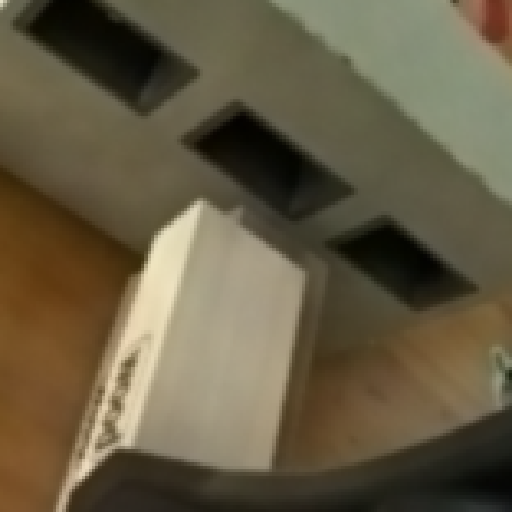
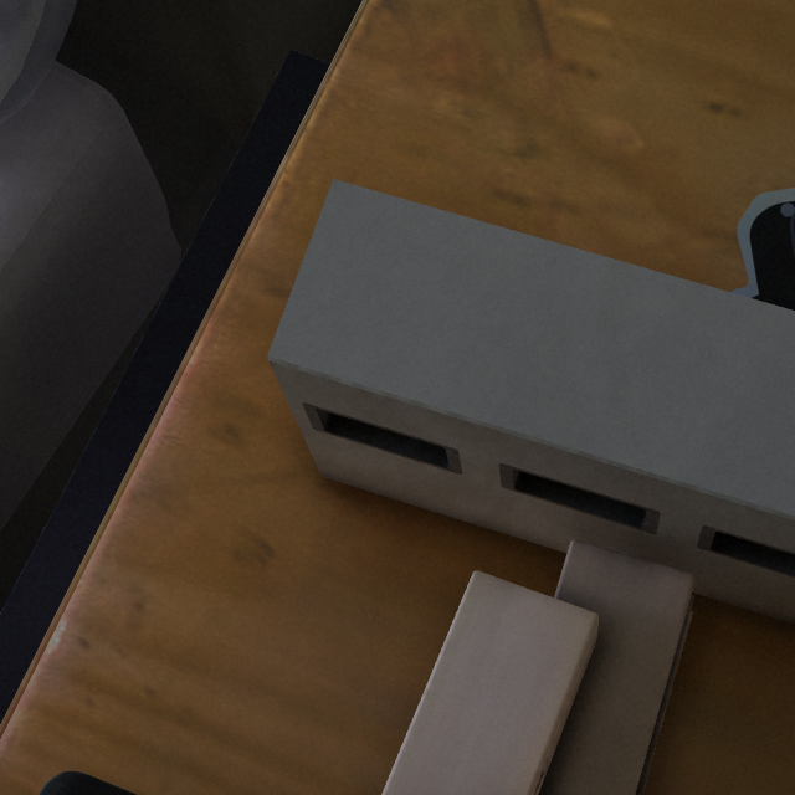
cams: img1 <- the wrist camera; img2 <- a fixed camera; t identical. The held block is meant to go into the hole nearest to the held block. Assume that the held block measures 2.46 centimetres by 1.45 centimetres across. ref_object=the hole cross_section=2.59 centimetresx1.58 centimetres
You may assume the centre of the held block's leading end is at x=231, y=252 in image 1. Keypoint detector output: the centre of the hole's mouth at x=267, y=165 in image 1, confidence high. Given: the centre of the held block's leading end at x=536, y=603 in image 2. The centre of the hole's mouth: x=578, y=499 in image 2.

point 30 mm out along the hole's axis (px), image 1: x=230, y=297
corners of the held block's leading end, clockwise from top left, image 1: x=154, y=234, x=202, y=195, x=309, y=271, x=258, y=303
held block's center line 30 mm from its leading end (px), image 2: x=478, y=750
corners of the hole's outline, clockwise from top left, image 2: x=512, y=468, x=646, y=509, x=643, y=529, x=513, y=489
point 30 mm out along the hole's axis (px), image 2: x=530, y=649
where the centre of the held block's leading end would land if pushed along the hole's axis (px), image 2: x=570, y=498
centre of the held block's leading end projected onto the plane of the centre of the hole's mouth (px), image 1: x=258, y=163
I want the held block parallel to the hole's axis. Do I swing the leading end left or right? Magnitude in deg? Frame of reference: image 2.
left, 3°
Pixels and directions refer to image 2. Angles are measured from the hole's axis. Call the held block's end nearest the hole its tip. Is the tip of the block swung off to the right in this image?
Yes.
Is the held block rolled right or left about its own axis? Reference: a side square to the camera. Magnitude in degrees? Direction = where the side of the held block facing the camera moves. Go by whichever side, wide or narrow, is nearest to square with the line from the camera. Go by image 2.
left, 7°
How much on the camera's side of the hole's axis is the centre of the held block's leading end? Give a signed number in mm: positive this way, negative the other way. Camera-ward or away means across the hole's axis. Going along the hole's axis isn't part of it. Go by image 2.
-1
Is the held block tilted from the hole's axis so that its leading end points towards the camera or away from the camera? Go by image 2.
away
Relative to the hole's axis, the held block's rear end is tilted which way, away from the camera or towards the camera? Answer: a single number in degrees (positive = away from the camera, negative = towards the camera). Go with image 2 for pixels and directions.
-8
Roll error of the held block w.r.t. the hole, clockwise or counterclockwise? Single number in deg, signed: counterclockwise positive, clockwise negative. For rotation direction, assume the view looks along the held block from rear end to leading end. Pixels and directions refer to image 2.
2
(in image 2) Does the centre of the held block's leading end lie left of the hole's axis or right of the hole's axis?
left
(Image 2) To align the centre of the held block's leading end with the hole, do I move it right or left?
right
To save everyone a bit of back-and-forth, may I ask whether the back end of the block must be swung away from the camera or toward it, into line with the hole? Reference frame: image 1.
Away
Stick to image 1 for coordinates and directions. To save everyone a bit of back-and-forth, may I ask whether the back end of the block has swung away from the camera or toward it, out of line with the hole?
Toward
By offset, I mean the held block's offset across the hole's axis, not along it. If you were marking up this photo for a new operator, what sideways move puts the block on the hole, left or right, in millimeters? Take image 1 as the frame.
Right, 2 mm
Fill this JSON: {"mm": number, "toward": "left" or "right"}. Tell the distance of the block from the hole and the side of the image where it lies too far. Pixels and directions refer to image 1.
{"mm": 2, "toward": "left"}
